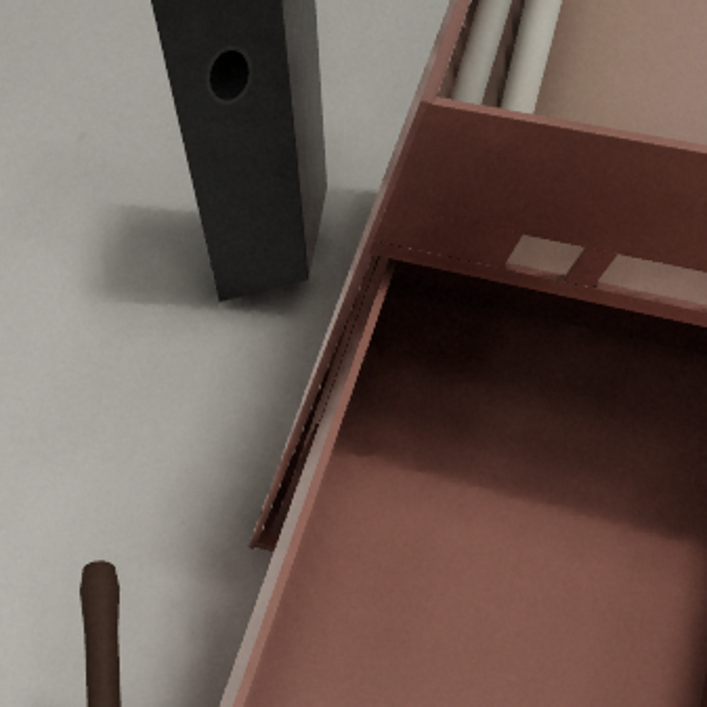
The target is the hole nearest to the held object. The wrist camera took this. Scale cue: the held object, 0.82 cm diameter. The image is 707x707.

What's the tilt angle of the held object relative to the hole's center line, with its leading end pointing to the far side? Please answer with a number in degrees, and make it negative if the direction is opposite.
-1
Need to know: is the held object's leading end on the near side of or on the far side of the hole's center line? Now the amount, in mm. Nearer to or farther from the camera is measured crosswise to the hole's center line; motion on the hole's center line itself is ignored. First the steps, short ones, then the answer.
Leading end at (98, 569), hole at (229, 75)
Gap along the axis ≈ 150.9 mm
Pushed straight in, it lands at (230, 67)
Its miss has a component of 8.1 px to the near side
Scale that way ≈ 5.06 px/mm
Offset = 8.1 / 5.06 = 1.6 mm
Answer: near side, 1.6 mm
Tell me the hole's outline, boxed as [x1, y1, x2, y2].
[210, 50, 248, 100]
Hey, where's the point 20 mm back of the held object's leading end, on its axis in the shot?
(102, 660)
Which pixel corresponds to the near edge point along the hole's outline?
(235, 50)
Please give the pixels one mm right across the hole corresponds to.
3.8
